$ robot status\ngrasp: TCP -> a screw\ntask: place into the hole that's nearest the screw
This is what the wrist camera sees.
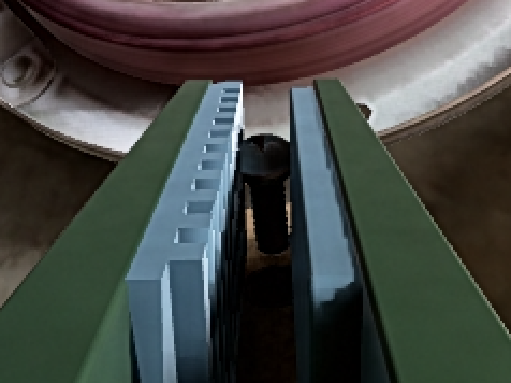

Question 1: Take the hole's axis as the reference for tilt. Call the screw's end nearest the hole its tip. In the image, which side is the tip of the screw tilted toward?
Left

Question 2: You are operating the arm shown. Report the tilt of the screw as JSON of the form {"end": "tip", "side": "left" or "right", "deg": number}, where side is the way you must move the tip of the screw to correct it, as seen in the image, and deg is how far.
{"end": "tip", "side": "right", "deg": 2}

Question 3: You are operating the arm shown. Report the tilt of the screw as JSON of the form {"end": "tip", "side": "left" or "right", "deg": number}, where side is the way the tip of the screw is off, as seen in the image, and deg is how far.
{"end": "tip", "side": "left", "deg": 2}

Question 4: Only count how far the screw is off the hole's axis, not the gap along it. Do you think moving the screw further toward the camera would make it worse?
No

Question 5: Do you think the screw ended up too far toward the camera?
No

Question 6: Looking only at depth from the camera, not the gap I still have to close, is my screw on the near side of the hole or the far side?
It's on the far side.

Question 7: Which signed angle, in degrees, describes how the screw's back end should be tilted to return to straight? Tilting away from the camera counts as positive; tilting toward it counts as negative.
+5°
